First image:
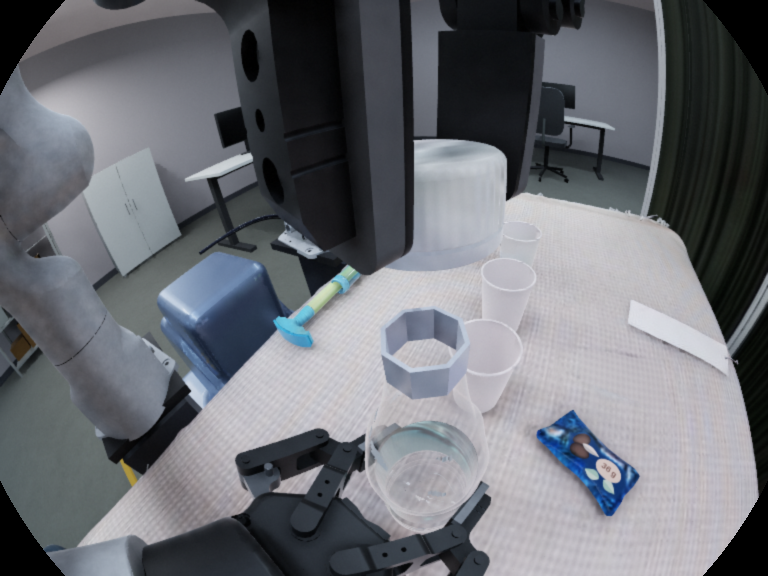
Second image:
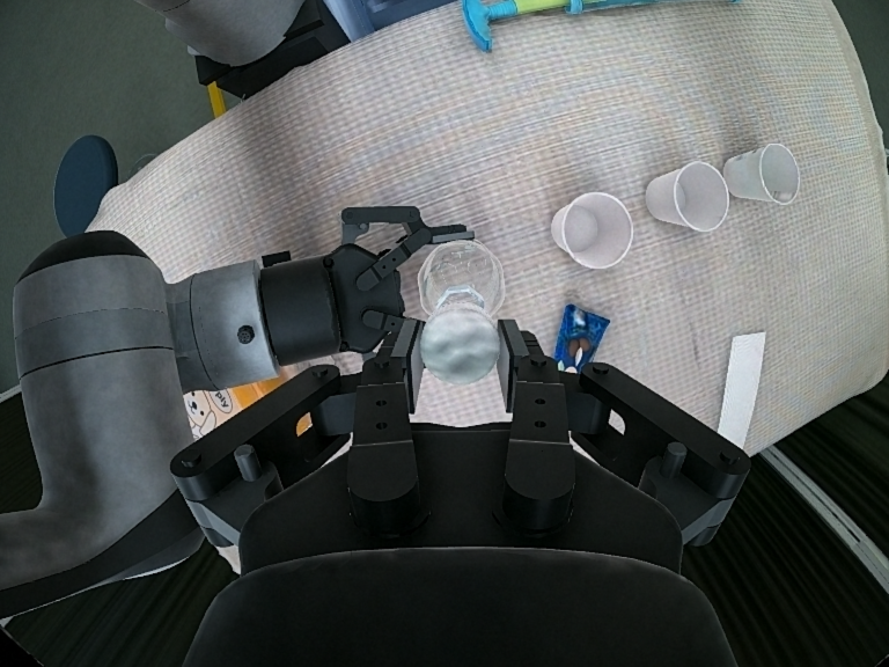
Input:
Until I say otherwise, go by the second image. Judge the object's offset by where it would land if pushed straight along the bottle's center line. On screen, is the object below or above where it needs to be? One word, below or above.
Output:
below

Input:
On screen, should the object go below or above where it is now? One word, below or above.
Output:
above
